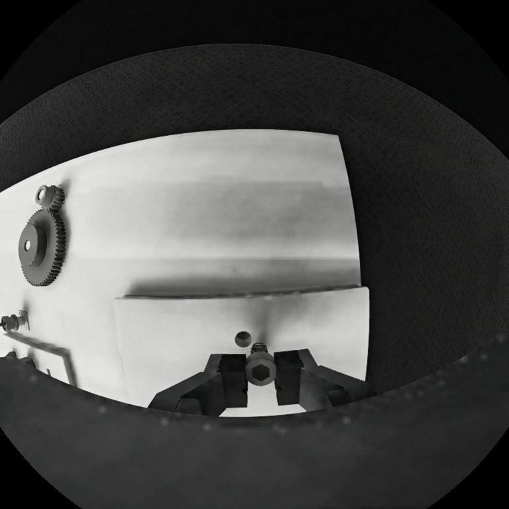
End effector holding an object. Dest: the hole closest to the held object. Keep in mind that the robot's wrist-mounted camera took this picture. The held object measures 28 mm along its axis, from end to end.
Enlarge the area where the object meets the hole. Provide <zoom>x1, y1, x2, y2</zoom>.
<zoom>190, 300, 290, 400</zoom>
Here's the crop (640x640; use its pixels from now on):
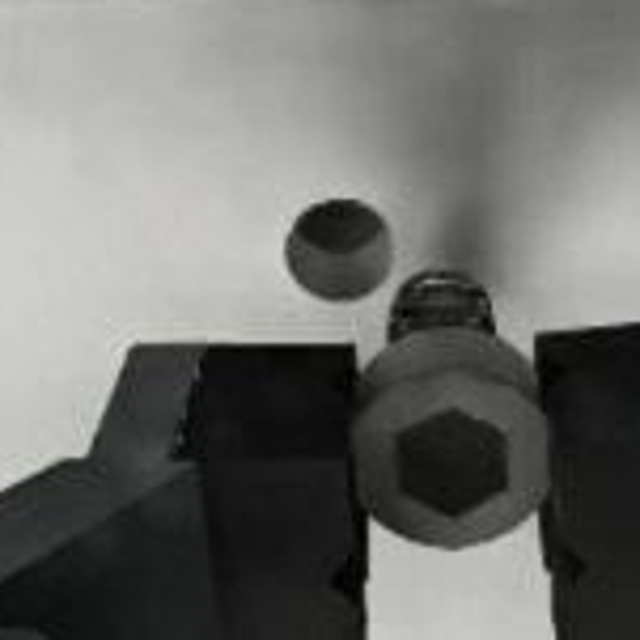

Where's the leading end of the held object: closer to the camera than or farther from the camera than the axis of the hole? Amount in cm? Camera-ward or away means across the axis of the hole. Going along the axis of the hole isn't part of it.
farther, 0.52 cm

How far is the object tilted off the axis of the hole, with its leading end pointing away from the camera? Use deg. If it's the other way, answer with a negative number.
+1

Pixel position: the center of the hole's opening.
(340, 250)

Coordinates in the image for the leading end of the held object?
(440, 313)

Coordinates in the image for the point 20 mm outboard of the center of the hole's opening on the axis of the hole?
(343, 335)

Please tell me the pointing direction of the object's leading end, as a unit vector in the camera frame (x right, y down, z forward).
[-0.01, 0.11, 0.99]

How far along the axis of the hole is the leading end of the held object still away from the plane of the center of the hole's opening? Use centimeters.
0.43 cm

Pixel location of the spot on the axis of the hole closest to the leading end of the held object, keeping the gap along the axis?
(341, 266)

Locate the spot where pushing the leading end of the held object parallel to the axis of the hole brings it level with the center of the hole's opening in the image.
(435, 296)

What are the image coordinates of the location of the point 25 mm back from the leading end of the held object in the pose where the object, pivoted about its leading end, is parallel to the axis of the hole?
(472, 443)
